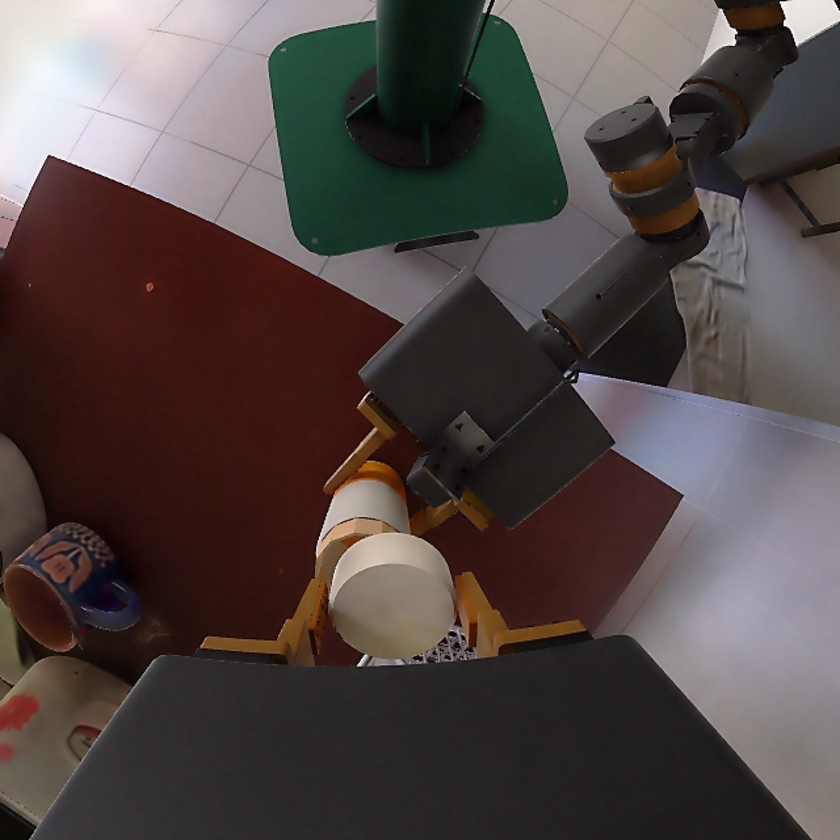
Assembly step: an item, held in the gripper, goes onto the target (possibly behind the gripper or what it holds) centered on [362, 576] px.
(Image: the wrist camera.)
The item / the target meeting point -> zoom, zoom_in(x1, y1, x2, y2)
zoom_in(300, 400, 590, 690)
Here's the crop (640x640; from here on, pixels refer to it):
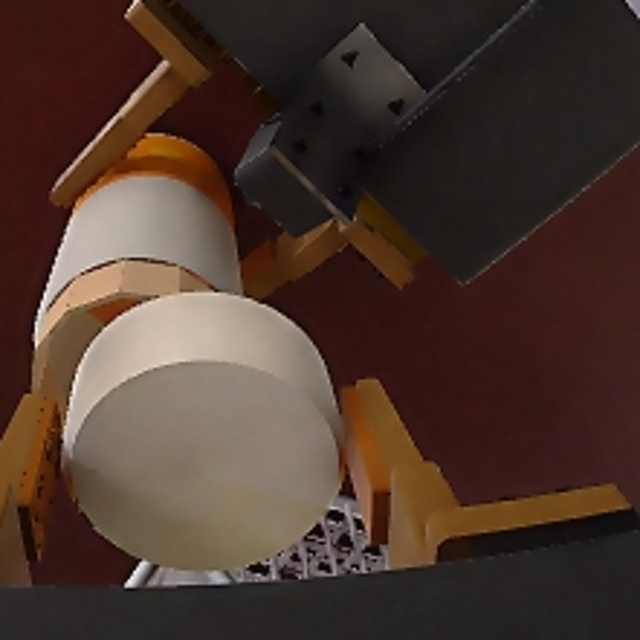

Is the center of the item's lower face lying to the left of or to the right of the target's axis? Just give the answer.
Right

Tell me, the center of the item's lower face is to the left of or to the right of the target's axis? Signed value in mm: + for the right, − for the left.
13.6

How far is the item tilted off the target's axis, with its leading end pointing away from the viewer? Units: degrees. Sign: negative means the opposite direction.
-0.5

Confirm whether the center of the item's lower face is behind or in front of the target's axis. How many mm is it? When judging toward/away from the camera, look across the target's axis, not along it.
7.8 mm in front
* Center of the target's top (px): (137, 388)
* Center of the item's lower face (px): (202, 407)
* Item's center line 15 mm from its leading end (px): (203, 449)
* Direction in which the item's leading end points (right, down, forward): [-0.07, -0.18, 0.98]
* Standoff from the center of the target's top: 19.4 mm
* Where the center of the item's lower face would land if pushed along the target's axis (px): (200, 360)
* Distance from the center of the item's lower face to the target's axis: 15.7 mm
